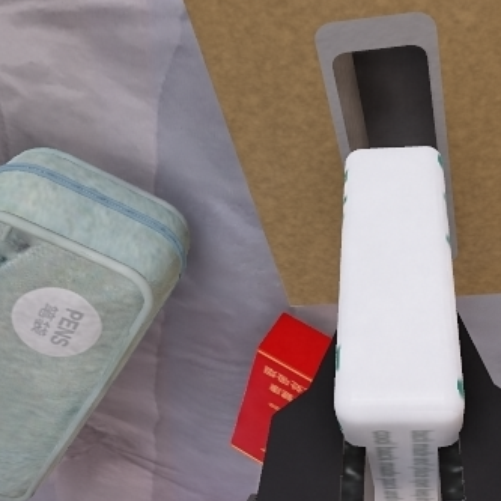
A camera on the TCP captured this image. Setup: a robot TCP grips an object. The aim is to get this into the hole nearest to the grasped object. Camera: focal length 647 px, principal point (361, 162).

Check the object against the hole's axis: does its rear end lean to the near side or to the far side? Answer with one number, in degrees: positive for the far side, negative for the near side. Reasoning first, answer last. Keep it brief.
If it were straight, the object would be seen about 45° from end-on
It's seen about 54° from end-on
Its rear end leans 54 - 45 = 9° to the far side, so its leading end points to the near side
Final answer: +9
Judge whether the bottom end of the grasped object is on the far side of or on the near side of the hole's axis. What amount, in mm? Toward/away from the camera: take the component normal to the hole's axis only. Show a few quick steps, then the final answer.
Leading end at (398, 233), hole at (395, 159)
Gap along the axis ≈ 20.6 mm
Pushed straight in, it lands at (399, 172)
Its miss has a component of 13.3 px to the far side
Scale that way ≈ 3.26 px/mm
Offset = 13.3 / 3.26 = 4.1 mm
Final answer: 4.1 mm to the far side
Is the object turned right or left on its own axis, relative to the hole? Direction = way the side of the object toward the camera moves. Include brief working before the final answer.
Across its leading end, its midline runs from (359, 234) to (438, 232)
Matched to the hole, that would run from (359, 236) to (438, 230)
So it's rolled about 5° right
Final answer: Right
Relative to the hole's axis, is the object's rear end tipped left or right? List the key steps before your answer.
Leading end at (398, 233)
50 mm back along its center line: (405, 480)
If it were straight, that would be at (396, 460)
The difference has a component of 9.4 px right
At about 6.28 px/mm, that's 9.4 / 6.28 = 1.5 mm
Its rear end leans asin(1.5 / 50) = 2° that way, so its leading end points left
Final answer: Right
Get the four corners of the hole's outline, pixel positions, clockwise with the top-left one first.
(329, 54), (426, 43), (447, 244), (371, 249)
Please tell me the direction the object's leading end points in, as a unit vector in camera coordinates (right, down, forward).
[0.02, -0.73, 0.68]
